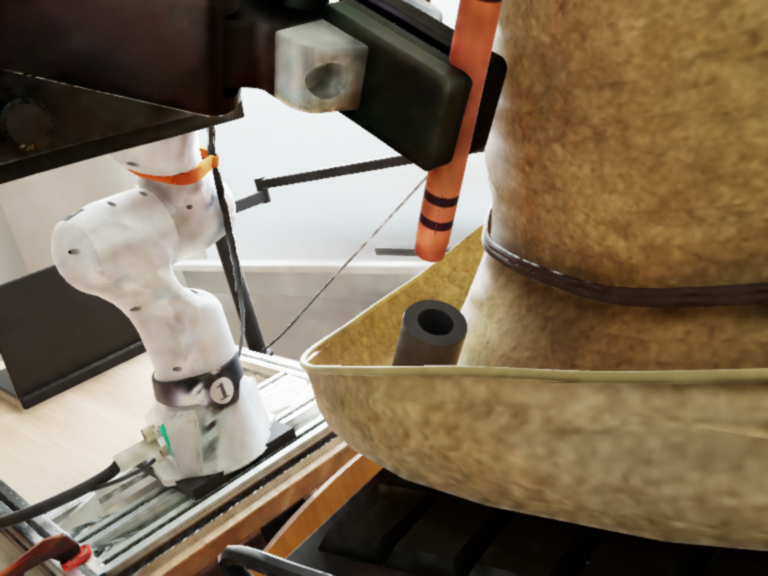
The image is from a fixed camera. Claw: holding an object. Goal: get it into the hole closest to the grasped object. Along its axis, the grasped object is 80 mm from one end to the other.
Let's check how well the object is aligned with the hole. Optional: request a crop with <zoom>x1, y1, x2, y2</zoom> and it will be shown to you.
<zoom>300, 150, 570, 420</zoom>
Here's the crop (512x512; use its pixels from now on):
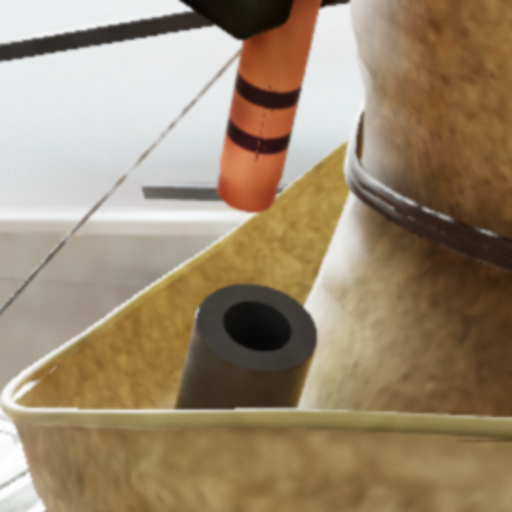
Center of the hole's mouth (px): (257, 326)
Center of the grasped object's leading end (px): (245, 195)
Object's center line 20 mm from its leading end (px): (273, 60)
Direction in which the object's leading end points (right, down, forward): [-0.12, 0.76, 0.64]
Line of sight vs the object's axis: 53°
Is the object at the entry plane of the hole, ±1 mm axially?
No
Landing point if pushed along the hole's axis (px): (220, 298)
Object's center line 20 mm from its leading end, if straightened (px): (277, 63)
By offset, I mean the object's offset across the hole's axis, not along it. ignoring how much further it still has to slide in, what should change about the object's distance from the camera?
make it closer
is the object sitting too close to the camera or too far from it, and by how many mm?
too far from the camera, 3.4 mm
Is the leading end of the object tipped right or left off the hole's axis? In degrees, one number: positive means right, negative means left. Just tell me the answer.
2
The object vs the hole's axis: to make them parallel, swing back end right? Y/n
Yes
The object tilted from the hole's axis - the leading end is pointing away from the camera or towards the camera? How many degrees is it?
Towards, 1°
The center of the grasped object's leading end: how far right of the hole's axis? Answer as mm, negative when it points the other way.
-5.6
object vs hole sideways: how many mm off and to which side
5.6 mm, left
